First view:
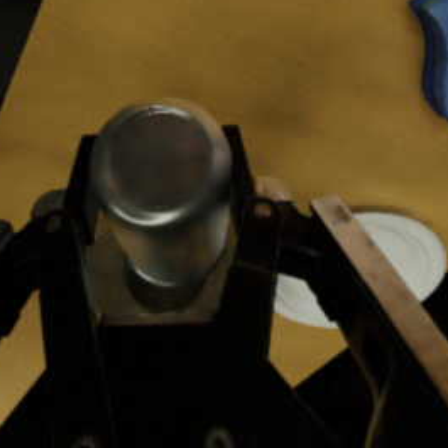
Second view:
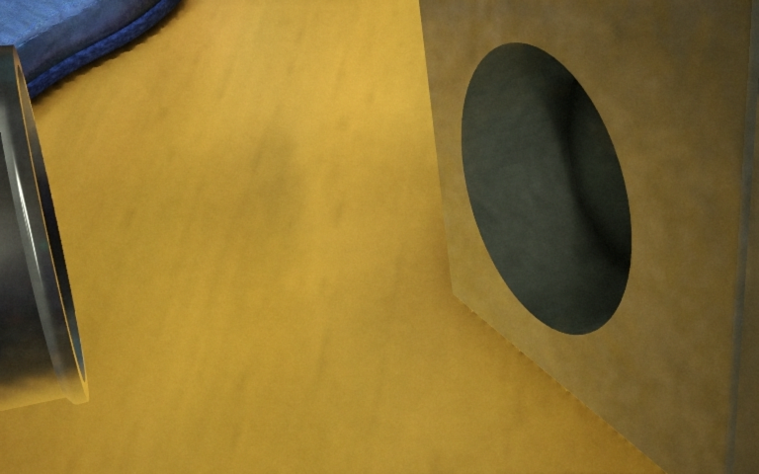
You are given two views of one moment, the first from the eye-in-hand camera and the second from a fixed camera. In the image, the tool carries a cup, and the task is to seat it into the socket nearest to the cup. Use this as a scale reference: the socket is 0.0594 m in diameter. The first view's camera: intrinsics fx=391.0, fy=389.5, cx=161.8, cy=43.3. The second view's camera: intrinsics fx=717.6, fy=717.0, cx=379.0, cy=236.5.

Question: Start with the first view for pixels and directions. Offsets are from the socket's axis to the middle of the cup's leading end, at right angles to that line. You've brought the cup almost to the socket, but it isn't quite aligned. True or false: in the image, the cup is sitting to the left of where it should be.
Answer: False
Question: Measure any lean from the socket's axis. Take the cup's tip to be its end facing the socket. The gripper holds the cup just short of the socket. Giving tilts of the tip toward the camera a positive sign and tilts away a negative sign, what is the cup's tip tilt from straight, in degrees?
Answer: -6°
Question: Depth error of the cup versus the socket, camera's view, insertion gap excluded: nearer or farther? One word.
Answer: nearer
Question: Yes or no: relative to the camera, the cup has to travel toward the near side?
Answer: No
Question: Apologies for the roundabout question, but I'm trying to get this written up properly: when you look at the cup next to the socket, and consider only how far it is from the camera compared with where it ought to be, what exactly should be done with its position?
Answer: Move it farther from the camera
